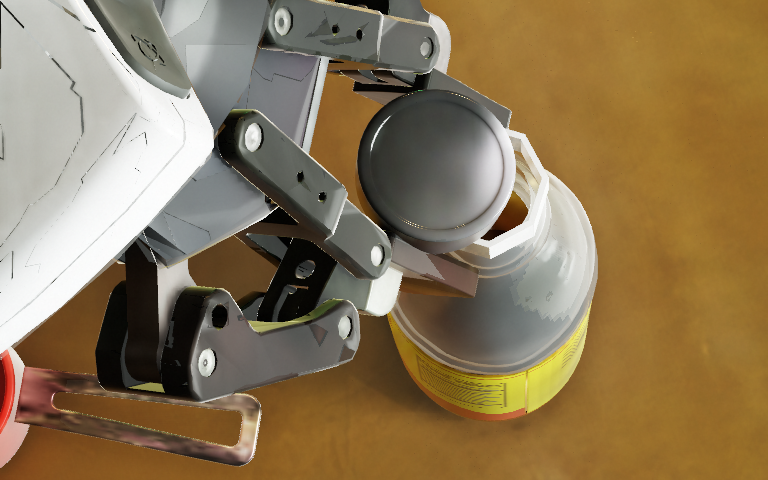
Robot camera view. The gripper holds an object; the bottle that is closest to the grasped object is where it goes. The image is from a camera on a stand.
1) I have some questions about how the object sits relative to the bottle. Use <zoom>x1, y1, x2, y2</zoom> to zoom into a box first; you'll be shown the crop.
<zoom>230, 10, 570, 350</zoom>
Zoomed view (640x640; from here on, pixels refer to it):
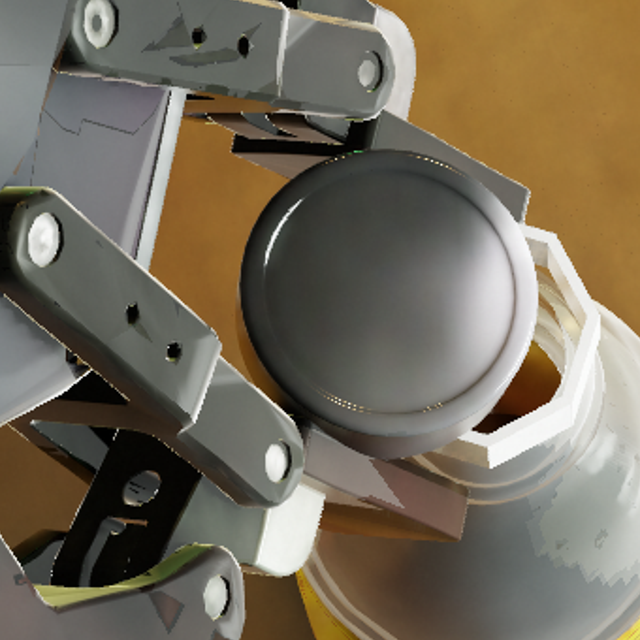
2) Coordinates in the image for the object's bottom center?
(378, 319)
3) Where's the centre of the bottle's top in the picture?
(475, 326)
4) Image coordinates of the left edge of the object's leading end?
(233, 317)
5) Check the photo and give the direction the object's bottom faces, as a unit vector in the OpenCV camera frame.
[-0.07, 0.17, 0.98]
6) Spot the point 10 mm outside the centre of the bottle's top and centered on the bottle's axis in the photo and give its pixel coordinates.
(474, 308)
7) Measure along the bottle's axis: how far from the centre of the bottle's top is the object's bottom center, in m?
Unclear from nearly end-on: probably 0.0000 to 0.0330 m. A side view would help.
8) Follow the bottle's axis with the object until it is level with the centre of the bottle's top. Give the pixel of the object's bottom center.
(380, 330)
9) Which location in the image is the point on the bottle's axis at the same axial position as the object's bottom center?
(474, 314)
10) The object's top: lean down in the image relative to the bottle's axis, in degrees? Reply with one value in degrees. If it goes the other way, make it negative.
+1
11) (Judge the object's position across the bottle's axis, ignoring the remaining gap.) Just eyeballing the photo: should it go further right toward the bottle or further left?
It should go further right.
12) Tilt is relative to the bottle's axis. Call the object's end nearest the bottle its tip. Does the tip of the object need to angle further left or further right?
Further right
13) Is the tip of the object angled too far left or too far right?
Too far left
